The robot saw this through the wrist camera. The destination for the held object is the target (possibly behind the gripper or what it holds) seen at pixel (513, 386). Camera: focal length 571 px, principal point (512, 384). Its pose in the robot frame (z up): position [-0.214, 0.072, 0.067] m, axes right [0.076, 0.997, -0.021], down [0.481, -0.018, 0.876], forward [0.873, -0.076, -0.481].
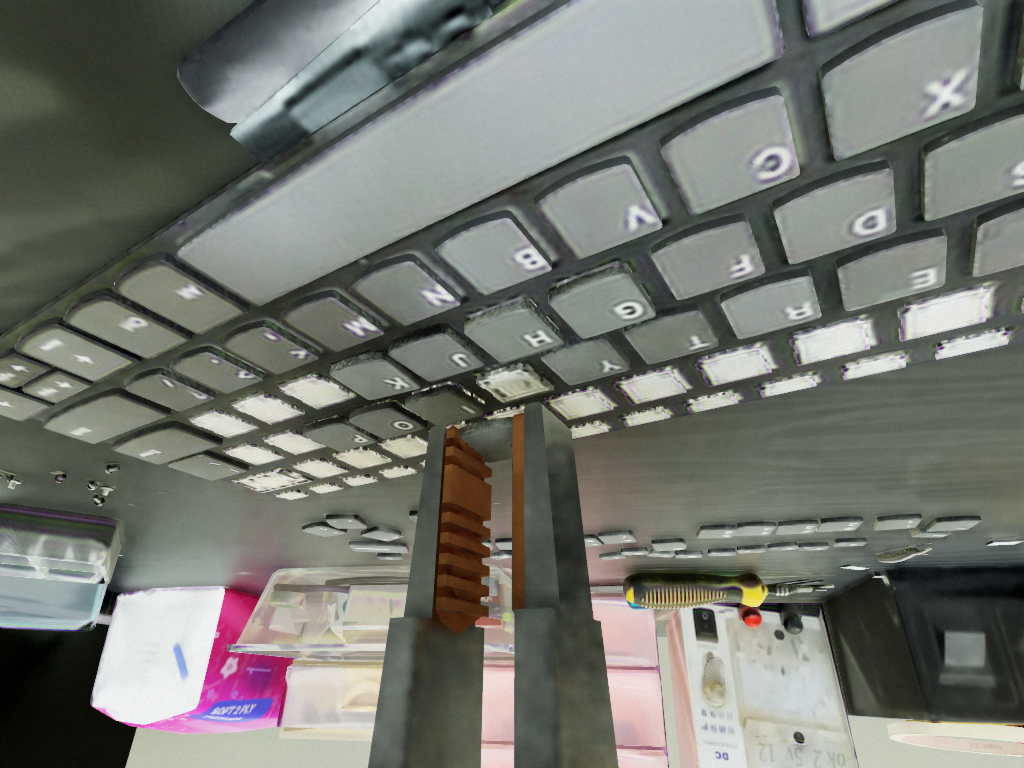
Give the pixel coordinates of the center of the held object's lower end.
(502, 436)
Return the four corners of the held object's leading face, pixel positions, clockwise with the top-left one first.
(454, 427), (517, 413), (548, 444), (488, 455)
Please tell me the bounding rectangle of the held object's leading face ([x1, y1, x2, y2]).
[454, 413, 548, 455]
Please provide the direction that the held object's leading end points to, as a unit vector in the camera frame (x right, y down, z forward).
[0.04, -0.84, 0.54]
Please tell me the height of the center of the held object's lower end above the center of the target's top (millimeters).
13 mm
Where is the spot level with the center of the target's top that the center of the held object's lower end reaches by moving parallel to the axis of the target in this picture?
(503, 385)
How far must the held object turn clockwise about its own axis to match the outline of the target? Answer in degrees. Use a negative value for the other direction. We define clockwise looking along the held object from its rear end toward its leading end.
-5
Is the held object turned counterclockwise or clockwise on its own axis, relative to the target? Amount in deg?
Clockwise, 5 deg
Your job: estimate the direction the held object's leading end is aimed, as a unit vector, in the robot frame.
[0.07, 0.02, -1.00]
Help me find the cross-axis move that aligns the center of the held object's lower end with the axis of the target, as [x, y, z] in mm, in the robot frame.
[0.5, 2.3, 0.0]
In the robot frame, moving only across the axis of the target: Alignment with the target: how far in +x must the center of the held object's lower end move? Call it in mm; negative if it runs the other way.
1
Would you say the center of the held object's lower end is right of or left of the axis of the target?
Left
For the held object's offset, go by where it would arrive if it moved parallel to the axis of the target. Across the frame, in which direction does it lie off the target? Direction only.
left
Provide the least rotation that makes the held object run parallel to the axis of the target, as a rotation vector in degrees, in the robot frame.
[-1, 4, 0]
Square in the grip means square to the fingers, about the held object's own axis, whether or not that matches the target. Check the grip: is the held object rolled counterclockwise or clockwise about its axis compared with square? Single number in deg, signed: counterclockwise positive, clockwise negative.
-1
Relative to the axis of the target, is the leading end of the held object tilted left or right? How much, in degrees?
Right, 1 deg
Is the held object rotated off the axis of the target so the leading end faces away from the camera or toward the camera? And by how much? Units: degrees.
Away, 4 deg
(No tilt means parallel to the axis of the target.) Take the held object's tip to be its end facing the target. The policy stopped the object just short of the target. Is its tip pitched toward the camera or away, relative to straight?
Its tip is pitched away from the camera.
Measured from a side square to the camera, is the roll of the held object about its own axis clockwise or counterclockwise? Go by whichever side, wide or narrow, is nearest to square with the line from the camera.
Counterclockwise
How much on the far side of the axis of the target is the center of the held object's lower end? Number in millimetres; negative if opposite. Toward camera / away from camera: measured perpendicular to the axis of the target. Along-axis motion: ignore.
0
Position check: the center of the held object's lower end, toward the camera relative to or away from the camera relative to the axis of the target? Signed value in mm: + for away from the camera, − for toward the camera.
0
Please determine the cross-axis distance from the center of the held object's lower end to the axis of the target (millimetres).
2 mm
